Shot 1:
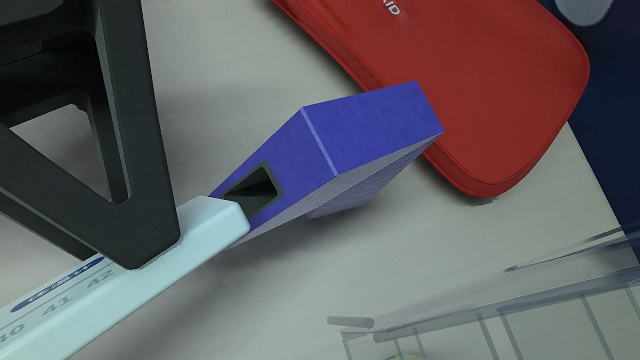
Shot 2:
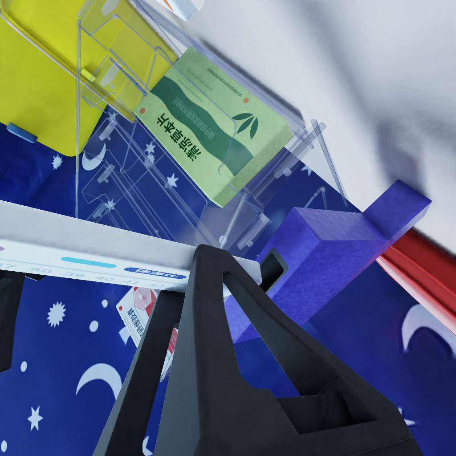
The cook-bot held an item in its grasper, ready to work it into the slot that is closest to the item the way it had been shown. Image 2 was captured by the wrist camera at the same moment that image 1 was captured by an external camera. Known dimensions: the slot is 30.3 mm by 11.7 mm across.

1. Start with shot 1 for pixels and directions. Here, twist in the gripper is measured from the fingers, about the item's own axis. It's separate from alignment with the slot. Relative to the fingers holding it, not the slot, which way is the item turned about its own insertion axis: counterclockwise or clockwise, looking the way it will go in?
Clockwise
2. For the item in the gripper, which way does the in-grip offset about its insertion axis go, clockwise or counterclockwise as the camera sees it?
clockwise
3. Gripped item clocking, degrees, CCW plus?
-18°
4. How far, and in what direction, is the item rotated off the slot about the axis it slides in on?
22 degrees clockwise
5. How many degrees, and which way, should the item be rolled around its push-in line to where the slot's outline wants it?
22° counterclockwise.
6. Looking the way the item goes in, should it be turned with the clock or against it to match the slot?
Against it
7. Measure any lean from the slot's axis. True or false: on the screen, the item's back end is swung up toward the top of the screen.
False
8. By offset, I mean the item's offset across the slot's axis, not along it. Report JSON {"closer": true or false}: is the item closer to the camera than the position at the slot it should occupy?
{"closer": true}
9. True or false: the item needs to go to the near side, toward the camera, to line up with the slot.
False
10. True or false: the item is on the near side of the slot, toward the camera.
True
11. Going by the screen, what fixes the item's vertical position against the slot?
Bring it higher
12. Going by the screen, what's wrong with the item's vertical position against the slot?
It's low
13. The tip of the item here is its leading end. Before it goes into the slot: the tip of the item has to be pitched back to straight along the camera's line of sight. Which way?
Away from the lens
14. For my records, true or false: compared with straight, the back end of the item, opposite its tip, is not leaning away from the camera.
False
